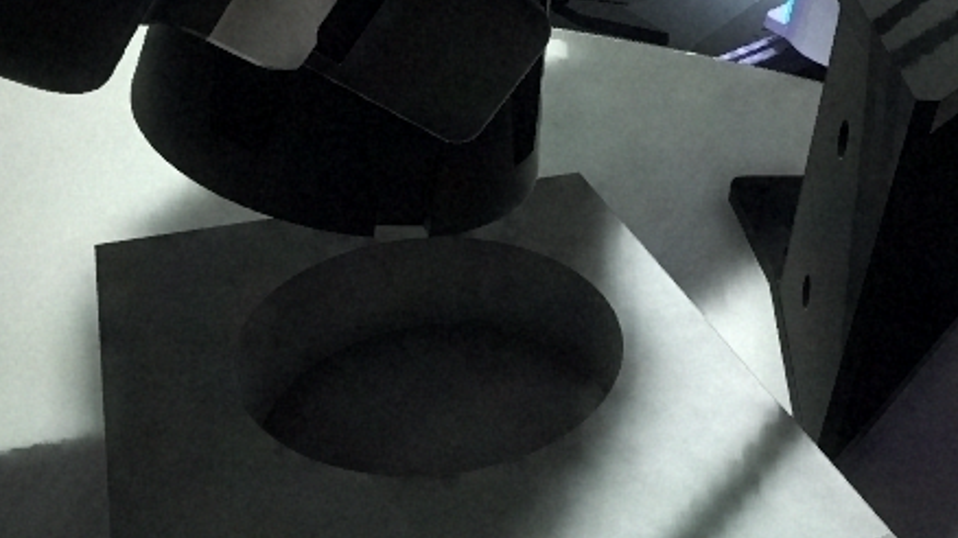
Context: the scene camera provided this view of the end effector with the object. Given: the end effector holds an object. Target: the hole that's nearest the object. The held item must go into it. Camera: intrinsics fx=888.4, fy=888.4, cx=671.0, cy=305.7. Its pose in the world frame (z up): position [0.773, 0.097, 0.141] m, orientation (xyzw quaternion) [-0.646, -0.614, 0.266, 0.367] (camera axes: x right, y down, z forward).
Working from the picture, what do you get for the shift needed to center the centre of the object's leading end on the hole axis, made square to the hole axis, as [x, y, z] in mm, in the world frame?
[18.3, 14.0, 0.0]

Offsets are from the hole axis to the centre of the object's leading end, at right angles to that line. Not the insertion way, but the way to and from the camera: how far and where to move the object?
20 mm closer to the camera

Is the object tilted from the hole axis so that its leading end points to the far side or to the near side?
far side

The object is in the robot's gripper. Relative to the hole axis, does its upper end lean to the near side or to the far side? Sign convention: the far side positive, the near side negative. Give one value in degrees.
-5

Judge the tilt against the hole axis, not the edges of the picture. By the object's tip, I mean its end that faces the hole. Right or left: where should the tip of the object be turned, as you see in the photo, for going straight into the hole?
right

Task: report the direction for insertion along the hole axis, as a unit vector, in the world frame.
[0.00, 0.00, -1.00]
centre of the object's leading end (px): [352, 121]
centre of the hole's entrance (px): [437, 336]
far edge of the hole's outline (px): [423, 237]
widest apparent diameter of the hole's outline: 392 px
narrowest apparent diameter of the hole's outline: 238 px
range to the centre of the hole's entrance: 15.7 cm
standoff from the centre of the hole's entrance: 30 mm
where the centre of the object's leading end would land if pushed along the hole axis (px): [369, 273]
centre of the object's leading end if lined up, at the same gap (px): [427, 178]
